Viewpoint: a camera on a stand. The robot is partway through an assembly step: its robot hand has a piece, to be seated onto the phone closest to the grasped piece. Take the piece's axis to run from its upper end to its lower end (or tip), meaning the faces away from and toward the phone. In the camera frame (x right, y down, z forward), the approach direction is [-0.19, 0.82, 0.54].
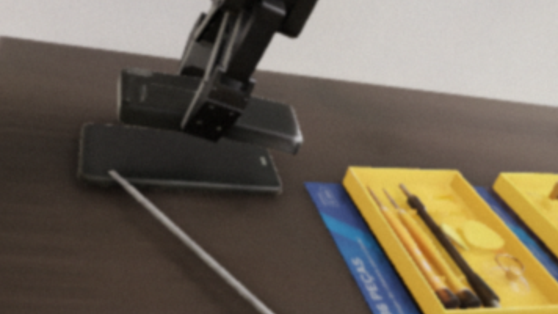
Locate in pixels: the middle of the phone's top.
[180, 154]

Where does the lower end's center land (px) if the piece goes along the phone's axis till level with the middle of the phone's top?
[197, 158]

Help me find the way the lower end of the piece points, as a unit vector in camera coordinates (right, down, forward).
[-0.24, 0.82, 0.52]

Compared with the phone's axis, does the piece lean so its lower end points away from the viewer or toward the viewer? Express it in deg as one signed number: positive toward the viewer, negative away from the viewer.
1

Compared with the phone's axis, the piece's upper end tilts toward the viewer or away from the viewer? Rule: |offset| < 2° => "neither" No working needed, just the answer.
neither

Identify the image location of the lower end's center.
[206, 118]

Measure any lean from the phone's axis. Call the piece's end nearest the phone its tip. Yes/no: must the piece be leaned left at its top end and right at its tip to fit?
yes

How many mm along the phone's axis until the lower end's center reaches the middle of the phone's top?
36 mm

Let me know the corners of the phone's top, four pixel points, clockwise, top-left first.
[82, 121], [264, 137], [284, 189], [78, 176]

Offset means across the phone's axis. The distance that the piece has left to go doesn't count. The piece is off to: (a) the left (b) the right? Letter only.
b
